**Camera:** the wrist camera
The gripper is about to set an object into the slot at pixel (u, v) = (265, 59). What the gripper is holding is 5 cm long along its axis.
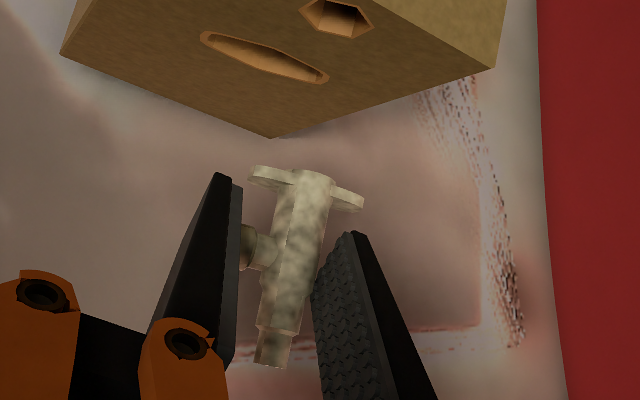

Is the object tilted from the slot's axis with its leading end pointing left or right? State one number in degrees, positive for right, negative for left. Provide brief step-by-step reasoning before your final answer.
Leading end at (308, 179)
30 mm back along its center line: (285, 288)
If it were straight, that would be at (282, 288)
The difference has a component of 2.8 px right
At about 3.87 px/mm, that's 2.8 / 3.87 = 0.7 mm
Its tail end leans asin(0.7 / 30) = 1° that way, so its leading end points left
So: -1
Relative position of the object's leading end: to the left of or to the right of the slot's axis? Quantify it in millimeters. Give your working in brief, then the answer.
Leading end at (308, 179), slot at (265, 59)
Gap along the axis ≈ 30.6 mm
Pushed straight in, it lands at (333, 75)
Its miss has a component of 70.0 px right
Scale that way ≈ 3.6 px/mm
Offset = 70.0 / 3.6 = 19.4 mm
So: right, 19.4 mm
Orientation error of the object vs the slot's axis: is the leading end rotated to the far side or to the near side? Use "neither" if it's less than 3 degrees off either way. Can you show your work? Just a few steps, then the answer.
If it were straight, the object would be seen about 77° from end-on
It's seen about 73° from end-on
Its tail end leans 77 - 73 = 4° to the near side, so its leading end points to the far side
So: far side
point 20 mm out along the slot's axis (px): (247, 125)
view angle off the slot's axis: 67 degrees
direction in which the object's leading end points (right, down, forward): [0.19, -0.94, 0.27]
